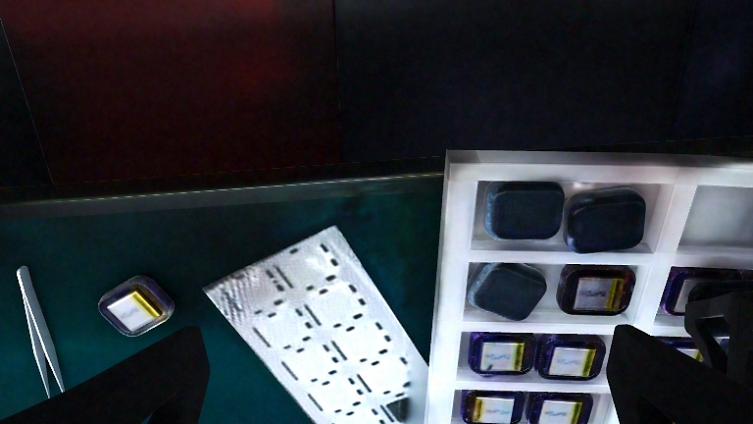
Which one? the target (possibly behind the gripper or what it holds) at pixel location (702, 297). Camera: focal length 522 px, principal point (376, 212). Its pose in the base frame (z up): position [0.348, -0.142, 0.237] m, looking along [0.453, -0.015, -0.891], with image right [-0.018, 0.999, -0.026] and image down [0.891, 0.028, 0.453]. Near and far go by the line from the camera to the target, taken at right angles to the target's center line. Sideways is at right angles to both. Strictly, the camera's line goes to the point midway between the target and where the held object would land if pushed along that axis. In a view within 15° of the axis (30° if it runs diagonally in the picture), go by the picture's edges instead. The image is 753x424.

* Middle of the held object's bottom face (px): (723, 308)
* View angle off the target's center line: 46°
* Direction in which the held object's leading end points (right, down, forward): [0.00, -0.28, 0.96]
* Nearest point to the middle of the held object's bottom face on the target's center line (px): (715, 312)
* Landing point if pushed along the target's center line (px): (709, 293)

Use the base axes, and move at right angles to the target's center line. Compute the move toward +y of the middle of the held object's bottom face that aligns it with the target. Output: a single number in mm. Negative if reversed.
-4

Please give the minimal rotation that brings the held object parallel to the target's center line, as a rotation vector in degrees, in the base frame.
[1, 10, 0]

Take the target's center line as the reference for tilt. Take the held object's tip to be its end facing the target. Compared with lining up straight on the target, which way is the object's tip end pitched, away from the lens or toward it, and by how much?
Away from the lens, 6°

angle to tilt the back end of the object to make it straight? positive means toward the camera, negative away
-6°

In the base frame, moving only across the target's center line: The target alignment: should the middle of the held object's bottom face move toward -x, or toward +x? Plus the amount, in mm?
+x, 3 mm

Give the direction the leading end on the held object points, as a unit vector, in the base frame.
[0.18, -0.02, -0.98]

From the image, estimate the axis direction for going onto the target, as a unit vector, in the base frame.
[0.00, 0.00, -1.00]

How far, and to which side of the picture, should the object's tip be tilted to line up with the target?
8° to the right

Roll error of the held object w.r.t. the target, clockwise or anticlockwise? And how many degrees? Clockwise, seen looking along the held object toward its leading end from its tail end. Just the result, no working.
Anticlockwise, 4°

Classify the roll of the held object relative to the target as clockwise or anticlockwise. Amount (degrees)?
Anticlockwise, 4°
